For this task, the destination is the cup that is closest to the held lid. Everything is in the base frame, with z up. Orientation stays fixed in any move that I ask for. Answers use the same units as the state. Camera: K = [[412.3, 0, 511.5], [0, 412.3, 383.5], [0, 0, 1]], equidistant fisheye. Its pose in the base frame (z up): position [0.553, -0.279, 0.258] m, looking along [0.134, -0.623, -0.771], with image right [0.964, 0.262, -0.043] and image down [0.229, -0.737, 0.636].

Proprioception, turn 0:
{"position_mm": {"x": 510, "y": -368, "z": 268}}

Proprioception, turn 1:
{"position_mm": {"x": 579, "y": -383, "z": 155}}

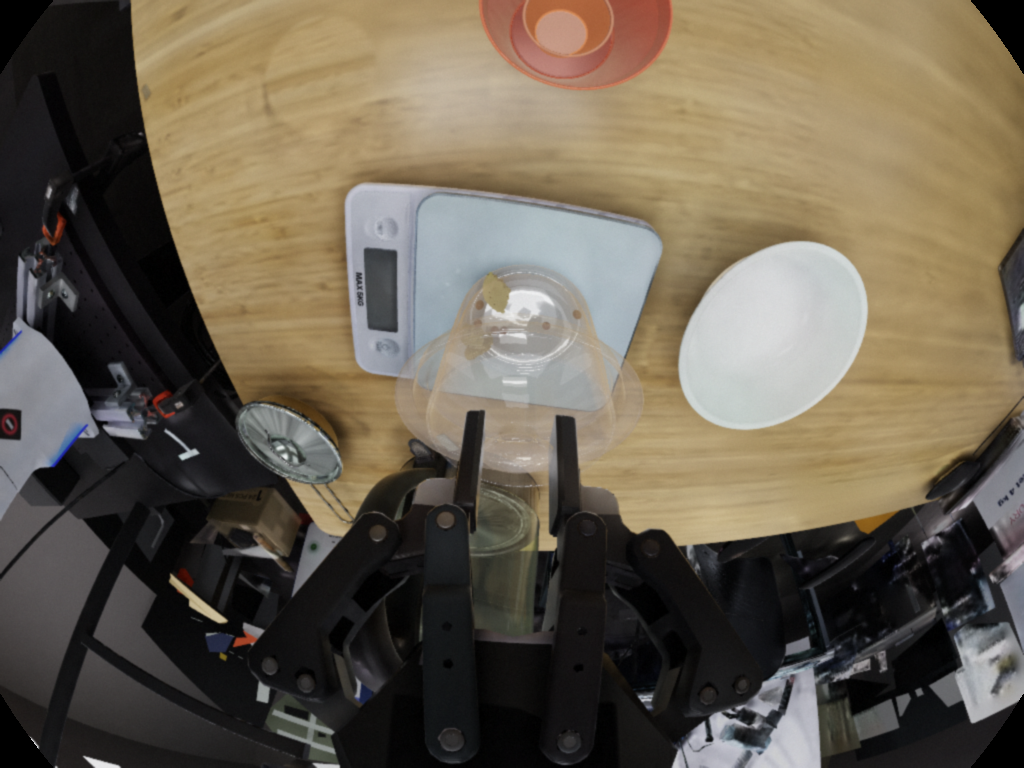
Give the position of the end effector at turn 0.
{"x": 510, "y": -368, "z": 268}

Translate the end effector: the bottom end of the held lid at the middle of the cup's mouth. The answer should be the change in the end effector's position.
{"x": 9, "y": -33, "z": -9}
